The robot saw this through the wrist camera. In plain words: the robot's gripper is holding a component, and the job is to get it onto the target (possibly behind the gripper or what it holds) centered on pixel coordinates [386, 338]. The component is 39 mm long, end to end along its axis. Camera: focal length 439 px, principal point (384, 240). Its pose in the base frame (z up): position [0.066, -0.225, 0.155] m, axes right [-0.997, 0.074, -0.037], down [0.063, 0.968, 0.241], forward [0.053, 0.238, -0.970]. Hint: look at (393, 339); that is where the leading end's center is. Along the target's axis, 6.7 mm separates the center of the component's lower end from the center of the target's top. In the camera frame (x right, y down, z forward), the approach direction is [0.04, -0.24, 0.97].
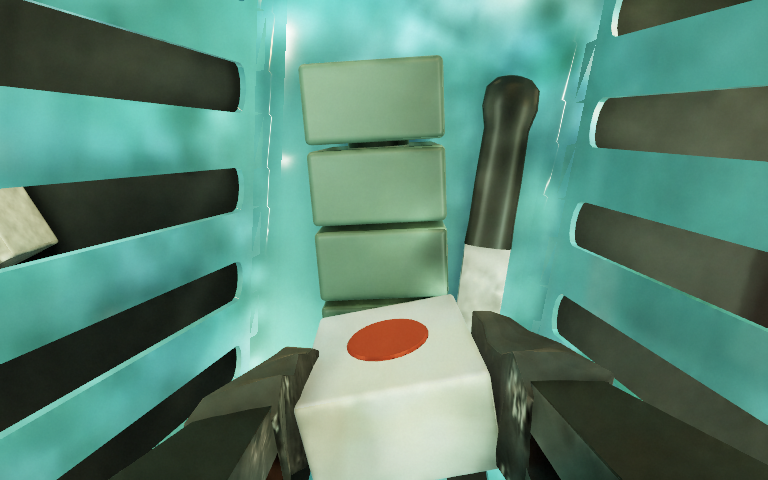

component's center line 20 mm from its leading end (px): (396, 381)
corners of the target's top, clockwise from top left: (320, 308), (449, 302), (451, 367), (326, 372)
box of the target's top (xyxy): [320, 302, 451, 372]
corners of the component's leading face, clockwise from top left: (319, 317), (452, 292), (464, 361), (336, 385)
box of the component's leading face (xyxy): [319, 292, 464, 385]
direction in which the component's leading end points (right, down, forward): [-0.02, -0.24, 0.97]
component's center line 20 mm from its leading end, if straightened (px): (391, 381)
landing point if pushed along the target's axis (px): (393, 328)
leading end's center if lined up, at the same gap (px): (385, 350)

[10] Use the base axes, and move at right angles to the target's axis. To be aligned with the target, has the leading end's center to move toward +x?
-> yes

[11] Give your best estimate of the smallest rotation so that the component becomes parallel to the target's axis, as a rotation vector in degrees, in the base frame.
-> [0, 3, 0]

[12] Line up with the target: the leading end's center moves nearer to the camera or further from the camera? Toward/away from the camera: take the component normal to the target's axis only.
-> further

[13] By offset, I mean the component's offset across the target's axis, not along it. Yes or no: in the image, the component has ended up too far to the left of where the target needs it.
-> No

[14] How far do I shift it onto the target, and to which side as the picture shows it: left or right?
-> 1.8 mm to the left

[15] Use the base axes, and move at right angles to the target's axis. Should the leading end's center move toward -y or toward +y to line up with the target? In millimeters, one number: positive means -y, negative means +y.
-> -2.8

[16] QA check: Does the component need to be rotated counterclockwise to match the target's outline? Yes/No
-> No

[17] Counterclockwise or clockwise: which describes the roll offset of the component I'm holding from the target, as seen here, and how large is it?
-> Counterclockwise, 7.7°.

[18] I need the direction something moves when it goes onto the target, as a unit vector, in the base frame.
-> [0.00, 0.00, -1.00]

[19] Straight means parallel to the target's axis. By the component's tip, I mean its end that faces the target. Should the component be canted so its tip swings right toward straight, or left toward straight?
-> Right

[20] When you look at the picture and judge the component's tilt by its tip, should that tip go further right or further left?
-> The tip should go further right.
